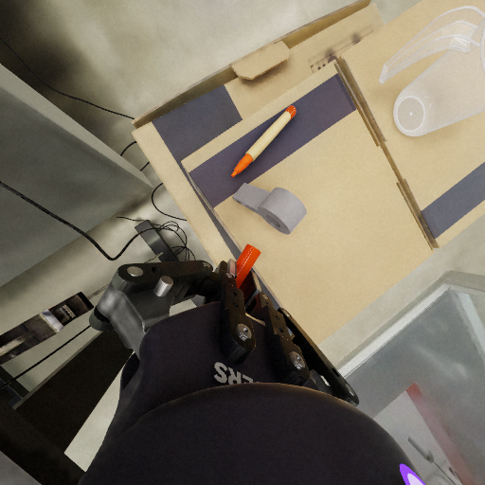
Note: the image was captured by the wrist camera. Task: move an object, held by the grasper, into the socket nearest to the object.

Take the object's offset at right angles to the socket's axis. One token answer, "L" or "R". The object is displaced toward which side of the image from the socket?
R
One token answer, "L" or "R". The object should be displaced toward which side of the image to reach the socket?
L
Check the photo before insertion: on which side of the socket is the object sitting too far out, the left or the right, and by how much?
The right, 3.1 mm
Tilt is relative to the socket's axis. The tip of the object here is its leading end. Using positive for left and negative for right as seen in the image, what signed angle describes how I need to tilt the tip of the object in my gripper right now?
-9°
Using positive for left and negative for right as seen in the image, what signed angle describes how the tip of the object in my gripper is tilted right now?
9°
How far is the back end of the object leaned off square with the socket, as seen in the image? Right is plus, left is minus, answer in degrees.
9°
